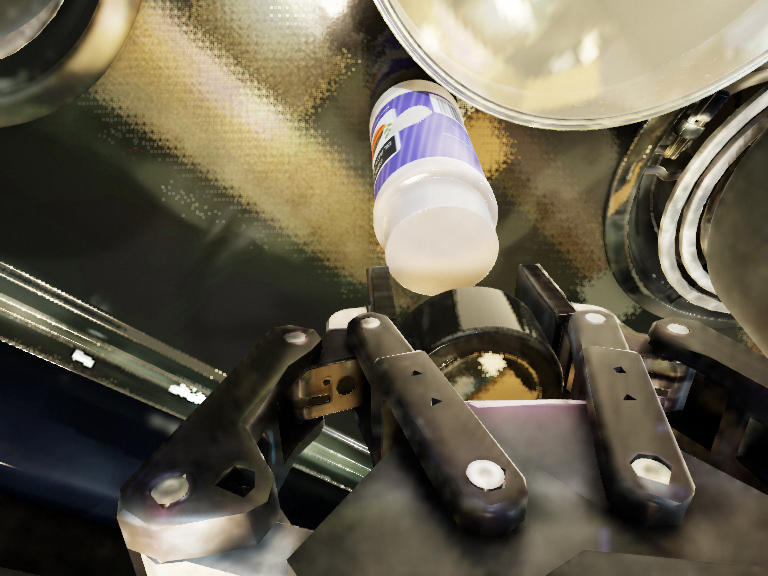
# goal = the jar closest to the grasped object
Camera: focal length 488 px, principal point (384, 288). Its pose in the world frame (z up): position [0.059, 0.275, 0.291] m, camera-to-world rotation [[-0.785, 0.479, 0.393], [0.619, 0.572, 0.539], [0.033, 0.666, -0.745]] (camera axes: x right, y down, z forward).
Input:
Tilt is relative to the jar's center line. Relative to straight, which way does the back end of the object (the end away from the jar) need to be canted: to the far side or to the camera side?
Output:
Far side
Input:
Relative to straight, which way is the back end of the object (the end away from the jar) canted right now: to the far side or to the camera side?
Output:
Camera side
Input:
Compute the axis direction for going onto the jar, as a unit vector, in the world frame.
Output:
[0.00, 0.00, -1.00]
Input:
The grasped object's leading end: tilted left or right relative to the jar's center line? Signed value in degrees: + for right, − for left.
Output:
-3
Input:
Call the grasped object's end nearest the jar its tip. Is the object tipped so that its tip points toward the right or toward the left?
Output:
Its tip points toward the left.
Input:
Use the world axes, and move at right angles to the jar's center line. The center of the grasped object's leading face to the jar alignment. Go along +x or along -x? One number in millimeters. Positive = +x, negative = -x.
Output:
-3.0
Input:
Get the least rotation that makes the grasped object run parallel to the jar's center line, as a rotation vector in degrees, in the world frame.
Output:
[-9, 7, 0]
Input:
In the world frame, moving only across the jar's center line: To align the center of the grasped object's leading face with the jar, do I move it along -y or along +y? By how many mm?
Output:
10.6 mm -y
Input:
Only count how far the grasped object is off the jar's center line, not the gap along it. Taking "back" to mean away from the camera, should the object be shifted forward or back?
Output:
forward
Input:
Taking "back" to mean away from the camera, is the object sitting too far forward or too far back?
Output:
too far back
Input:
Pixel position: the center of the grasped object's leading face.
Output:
(466, 349)
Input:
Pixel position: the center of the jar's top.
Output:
(441, 254)
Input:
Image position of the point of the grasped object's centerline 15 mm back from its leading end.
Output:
(476, 383)
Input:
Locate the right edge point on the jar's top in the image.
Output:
(499, 242)
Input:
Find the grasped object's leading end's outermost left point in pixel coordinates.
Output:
(394, 365)
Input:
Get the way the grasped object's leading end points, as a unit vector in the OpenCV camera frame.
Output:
[-0.04, -0.50, 0.86]
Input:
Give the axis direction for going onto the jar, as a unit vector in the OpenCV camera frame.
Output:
[-0.03, -0.67, 0.75]
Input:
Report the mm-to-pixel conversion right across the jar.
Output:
3.0
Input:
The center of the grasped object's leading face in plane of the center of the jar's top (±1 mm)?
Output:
No
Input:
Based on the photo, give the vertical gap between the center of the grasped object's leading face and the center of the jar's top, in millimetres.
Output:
33.2
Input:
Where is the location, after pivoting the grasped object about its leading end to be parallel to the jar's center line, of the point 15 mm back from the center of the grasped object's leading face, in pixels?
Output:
(475, 391)
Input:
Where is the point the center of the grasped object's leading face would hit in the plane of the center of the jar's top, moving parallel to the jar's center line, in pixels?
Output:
(451, 277)
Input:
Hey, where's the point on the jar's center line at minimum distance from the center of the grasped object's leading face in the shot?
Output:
(456, 326)
